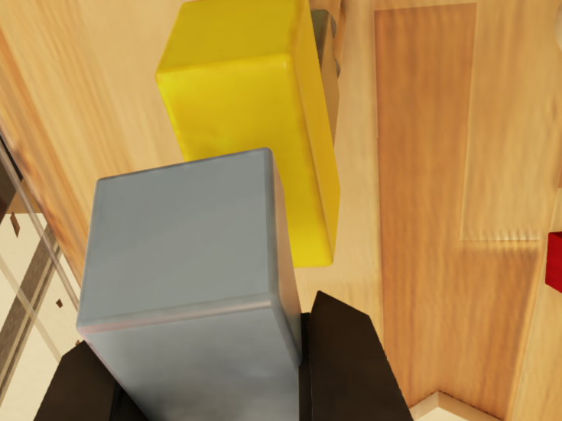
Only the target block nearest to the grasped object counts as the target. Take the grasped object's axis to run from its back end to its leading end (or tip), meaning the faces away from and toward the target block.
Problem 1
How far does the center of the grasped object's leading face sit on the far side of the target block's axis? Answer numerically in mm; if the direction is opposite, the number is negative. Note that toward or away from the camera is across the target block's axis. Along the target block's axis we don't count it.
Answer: -7.6
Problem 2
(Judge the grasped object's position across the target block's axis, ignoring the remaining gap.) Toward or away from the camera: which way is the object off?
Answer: Toward the camera
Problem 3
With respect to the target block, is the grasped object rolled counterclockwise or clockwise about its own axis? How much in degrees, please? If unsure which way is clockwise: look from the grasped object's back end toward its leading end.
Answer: counterclockwise, 1°
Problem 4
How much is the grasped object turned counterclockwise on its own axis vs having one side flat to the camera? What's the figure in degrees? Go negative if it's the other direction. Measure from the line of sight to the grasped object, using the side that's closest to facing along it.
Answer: +15
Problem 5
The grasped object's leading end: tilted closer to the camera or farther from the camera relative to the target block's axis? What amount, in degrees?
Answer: closer, 3°
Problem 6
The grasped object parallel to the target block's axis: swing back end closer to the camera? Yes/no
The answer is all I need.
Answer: yes
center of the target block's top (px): (252, 182)
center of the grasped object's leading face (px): (228, 269)
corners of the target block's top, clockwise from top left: (149, 75), (292, 57), (334, 270), (222, 274)
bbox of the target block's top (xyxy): [149, 57, 334, 274]
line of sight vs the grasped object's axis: 53°
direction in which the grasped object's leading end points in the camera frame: [0.00, -0.82, 0.57]
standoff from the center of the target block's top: 32.7 mm
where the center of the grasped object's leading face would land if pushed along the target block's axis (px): (252, 156)
